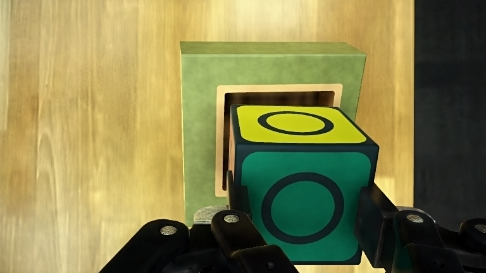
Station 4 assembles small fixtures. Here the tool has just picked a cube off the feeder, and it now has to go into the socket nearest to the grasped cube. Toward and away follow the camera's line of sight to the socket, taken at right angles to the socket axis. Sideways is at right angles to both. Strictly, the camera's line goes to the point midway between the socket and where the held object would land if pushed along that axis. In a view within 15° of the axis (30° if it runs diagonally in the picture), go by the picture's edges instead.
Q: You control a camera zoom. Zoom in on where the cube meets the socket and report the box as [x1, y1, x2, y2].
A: [140, 3, 410, 273]
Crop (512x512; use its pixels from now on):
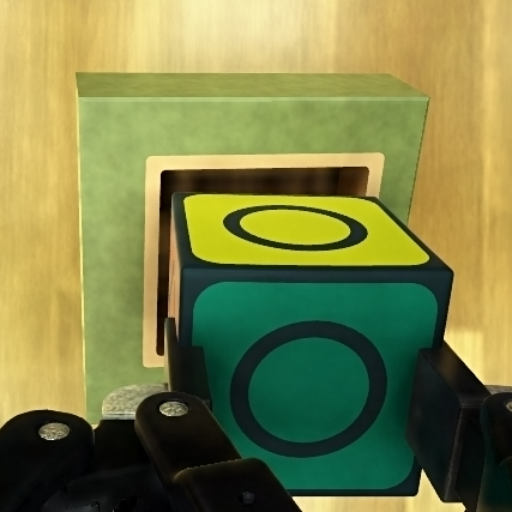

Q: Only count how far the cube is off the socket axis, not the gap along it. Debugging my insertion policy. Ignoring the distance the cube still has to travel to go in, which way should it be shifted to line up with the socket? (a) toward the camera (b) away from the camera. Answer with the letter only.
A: a

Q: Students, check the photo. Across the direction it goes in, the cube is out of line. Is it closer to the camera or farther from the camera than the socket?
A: Farther

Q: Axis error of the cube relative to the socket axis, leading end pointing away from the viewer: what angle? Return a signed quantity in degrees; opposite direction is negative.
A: 8

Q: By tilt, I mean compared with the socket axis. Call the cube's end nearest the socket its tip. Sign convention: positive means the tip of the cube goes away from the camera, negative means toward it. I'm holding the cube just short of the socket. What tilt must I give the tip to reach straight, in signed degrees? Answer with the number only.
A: -8

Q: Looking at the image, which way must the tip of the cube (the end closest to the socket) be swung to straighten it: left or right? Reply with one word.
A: left

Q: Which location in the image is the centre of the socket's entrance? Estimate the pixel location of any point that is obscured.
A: [259, 264]

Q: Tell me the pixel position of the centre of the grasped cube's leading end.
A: [268, 288]

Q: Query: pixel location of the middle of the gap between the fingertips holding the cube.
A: [293, 353]

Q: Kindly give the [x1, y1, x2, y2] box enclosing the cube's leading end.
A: [166, 190, 378, 376]

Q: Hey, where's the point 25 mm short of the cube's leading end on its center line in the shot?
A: [284, 328]

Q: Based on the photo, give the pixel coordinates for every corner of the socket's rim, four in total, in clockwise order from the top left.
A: [160, 169], [370, 166], [344, 345], [155, 356]

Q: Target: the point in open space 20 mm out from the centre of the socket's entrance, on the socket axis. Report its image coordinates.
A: [278, 299]

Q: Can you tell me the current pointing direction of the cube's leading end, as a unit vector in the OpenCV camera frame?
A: [-0.06, -0.34, 0.94]

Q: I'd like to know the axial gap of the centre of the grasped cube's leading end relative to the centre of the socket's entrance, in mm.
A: 8.2

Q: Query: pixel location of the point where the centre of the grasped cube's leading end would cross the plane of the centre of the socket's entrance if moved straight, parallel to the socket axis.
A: [261, 274]

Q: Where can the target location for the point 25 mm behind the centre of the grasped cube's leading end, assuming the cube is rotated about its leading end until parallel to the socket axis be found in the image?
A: [294, 337]

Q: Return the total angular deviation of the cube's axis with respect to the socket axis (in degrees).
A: 9
